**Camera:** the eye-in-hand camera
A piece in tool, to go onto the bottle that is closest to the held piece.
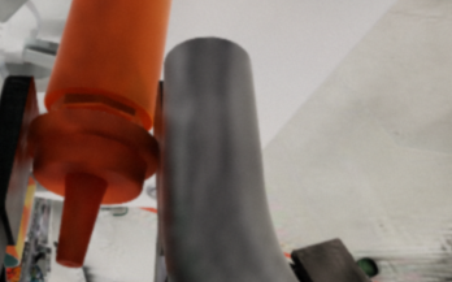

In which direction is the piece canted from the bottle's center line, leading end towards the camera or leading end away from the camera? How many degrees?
Away, 1°
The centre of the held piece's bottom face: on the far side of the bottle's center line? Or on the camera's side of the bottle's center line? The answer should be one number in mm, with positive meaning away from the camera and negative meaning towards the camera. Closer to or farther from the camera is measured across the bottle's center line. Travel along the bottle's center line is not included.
-18.2
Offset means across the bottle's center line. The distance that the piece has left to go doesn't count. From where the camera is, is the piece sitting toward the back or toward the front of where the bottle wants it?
front
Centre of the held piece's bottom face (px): [93, 140]
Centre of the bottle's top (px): [95, 126]
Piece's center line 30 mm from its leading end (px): [76, 261]
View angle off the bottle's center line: 63°
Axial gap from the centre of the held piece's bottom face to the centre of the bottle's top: 13.4 mm
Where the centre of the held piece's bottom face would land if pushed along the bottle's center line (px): [99, 96]
